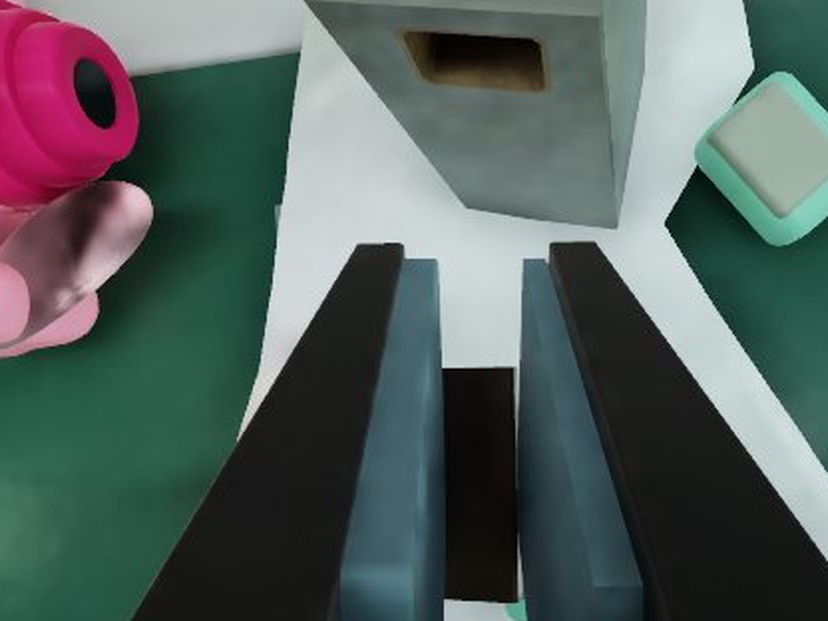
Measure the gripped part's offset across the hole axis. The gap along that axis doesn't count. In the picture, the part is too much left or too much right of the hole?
Too much right
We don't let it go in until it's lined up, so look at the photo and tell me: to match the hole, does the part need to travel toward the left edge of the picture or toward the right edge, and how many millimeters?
Toward the left edge, 5 mm
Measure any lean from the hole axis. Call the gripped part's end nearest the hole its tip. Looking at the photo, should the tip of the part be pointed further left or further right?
It should be pointed further right.
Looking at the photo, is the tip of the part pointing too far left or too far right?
It's pointing too far left.
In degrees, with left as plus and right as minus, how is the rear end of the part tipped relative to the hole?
-11°
